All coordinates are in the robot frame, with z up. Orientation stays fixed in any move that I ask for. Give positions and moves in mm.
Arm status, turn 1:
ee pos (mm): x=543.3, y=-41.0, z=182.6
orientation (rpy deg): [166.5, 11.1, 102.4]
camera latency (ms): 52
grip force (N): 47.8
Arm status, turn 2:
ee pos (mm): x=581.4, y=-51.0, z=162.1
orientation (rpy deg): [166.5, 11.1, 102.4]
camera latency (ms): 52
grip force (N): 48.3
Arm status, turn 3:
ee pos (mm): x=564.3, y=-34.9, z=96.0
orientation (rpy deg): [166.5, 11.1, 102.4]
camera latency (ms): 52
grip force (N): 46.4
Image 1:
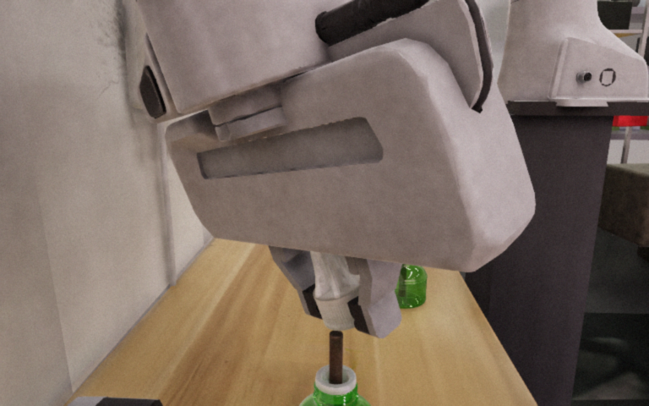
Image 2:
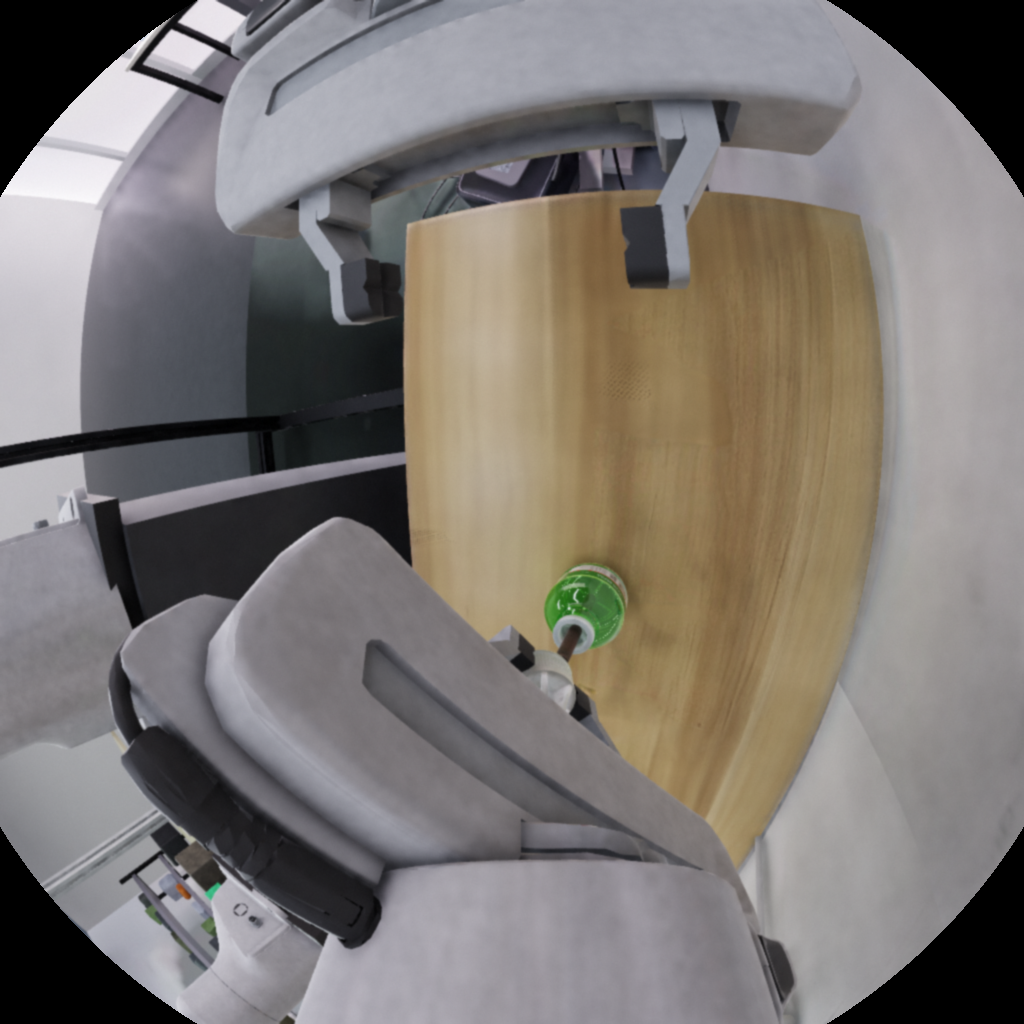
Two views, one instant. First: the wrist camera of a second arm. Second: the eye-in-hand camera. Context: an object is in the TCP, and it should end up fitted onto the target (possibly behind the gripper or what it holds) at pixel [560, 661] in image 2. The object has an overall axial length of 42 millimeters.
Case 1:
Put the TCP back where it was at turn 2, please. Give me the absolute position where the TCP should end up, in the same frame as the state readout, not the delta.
x=581.4, y=-51.0, z=162.1
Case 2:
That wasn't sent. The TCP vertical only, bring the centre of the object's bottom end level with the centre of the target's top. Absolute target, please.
x=564.3, y=-34.9, z=87.2
